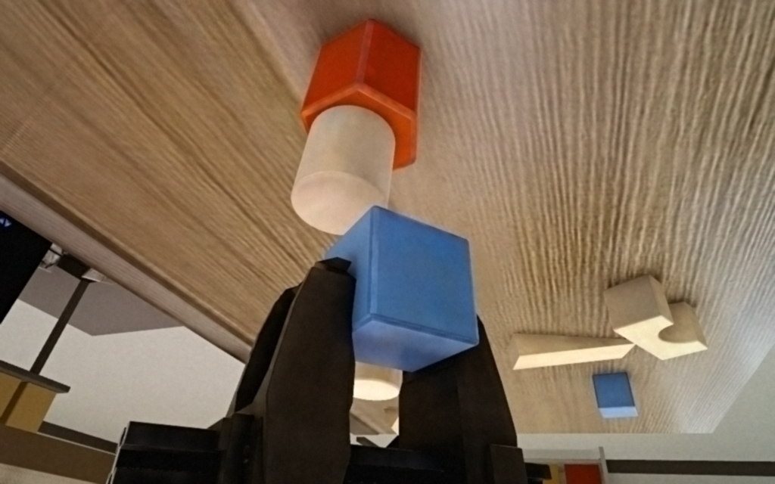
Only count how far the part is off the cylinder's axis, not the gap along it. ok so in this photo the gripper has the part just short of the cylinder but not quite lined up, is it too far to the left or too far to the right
too far to the right
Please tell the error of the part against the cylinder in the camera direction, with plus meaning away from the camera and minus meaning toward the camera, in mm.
-6 mm
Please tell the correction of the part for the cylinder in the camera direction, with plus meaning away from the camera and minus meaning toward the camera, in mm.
+6 mm
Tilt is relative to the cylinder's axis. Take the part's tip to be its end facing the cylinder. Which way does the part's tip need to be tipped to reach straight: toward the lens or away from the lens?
Away from the lens, by 4°.
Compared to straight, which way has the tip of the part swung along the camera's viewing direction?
Toward the camera
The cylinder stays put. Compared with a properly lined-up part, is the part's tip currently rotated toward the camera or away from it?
The tip is rotated 4° toward the camera.
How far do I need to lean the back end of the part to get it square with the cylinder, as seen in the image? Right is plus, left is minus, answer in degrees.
-5°
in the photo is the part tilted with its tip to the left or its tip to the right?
left
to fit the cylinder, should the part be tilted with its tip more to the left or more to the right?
right
